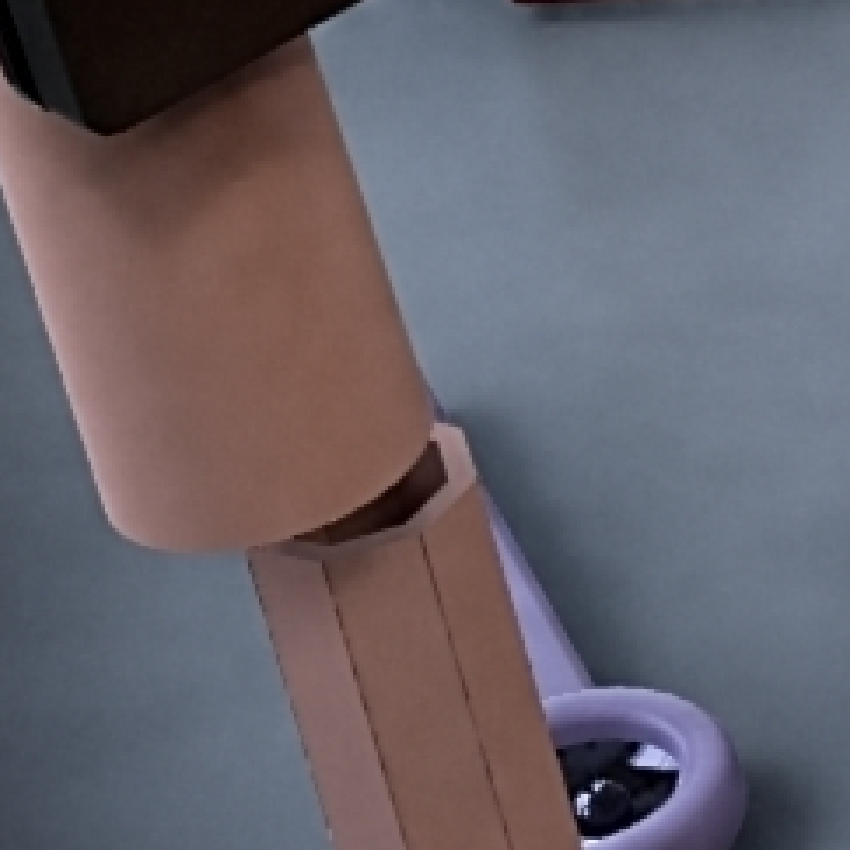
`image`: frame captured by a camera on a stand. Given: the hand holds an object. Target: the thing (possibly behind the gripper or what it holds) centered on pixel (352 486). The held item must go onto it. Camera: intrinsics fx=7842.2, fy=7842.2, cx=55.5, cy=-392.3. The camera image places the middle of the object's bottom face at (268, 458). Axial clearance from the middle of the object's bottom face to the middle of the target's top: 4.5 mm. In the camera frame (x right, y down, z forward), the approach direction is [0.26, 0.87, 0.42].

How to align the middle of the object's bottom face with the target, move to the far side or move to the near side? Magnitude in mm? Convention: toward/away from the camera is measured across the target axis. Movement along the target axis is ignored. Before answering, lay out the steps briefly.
Lower end at (268, 458), target at (352, 486)
Gap along the axis ≈ 4.5 mm
Pushed straight on, it lands at (289, 528)
Its miss has a component of 22.5 px to the near side
Scale that way ≈ 9.99 px/mm
Offset = 22.5 / 9.99 = 2.3 mm
Answer: 2.3 mm to the far side
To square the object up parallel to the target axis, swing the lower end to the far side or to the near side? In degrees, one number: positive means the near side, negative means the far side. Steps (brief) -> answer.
Lower end at (268, 458)
10 mm back along its center line: (215, 295)
If it were straight, that would be at (221, 299)
The difference has a component of 5.6 px to the far side
At about 9.64 px/mm, that's 5.6 / 9.64 = 0.6 mm
Its top leans asin(0.6 / 10) = 3° that way, so its lower end points to the near side
Answer: -3
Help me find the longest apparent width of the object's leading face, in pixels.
341
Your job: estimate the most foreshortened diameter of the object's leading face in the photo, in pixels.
160
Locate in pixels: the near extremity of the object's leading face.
(290, 537)
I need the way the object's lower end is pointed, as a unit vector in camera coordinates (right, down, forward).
[0.28, 0.89, 0.37]
